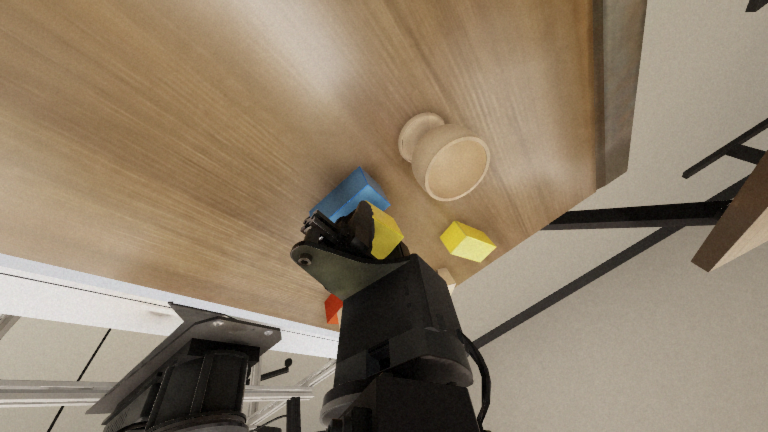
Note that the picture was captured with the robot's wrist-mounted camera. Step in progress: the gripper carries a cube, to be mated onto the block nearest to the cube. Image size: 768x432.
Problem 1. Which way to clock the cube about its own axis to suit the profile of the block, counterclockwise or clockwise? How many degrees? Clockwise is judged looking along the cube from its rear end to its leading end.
10° clockwise
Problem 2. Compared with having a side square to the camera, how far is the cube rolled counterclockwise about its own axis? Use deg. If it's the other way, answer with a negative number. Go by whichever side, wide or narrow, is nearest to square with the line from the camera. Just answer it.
36
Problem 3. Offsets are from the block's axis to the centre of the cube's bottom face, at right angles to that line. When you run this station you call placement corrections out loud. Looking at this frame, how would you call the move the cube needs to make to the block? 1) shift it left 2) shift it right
1
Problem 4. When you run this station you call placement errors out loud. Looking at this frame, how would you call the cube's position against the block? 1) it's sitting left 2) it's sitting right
2
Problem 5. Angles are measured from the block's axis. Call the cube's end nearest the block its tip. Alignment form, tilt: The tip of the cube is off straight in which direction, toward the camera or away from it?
The tip is off straight by 14° away from the camera.
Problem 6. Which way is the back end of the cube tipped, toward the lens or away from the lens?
Toward the lens
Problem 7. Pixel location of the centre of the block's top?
(351, 219)
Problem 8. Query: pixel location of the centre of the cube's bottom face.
(368, 223)
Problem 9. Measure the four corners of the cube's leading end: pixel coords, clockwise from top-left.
(365, 199), (394, 218), (372, 245), (342, 228)
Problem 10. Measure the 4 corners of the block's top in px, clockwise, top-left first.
(310, 233), (368, 183), (391, 205), (337, 249)
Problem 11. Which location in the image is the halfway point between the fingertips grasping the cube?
(373, 227)
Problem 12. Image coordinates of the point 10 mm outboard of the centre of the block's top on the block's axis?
(354, 227)
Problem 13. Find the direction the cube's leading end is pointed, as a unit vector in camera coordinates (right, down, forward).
[-0.21, -0.43, 0.88]
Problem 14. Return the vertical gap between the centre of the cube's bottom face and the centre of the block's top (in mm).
9.2
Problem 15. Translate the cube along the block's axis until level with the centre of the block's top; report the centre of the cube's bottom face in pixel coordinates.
(366, 216)
